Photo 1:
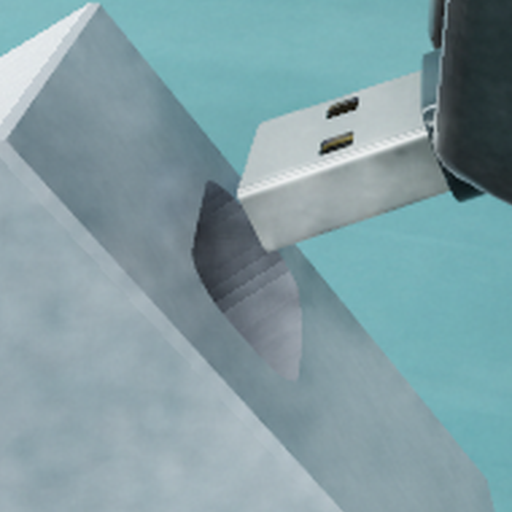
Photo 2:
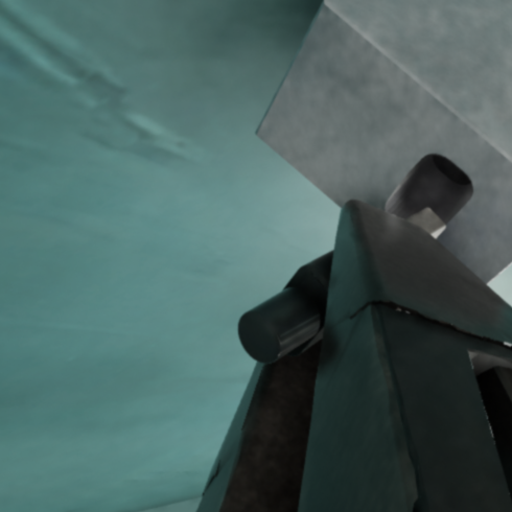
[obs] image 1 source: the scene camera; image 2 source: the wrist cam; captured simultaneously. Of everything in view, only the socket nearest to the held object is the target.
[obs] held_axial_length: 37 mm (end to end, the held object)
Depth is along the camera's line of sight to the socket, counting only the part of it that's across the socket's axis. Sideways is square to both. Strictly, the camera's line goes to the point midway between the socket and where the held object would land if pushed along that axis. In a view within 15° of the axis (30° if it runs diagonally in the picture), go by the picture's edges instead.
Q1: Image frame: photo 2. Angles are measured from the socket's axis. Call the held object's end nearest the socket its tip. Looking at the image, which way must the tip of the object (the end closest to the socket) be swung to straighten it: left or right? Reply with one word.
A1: left
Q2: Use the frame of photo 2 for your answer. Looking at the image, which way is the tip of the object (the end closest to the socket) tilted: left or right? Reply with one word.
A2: right
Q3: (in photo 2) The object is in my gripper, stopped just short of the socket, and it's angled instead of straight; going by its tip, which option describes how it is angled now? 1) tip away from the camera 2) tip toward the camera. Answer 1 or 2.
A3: 1
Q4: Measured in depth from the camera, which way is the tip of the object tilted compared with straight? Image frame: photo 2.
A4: Away from the camera
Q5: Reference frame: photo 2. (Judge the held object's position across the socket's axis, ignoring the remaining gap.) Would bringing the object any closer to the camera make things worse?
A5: No
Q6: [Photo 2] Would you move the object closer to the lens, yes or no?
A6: Yes
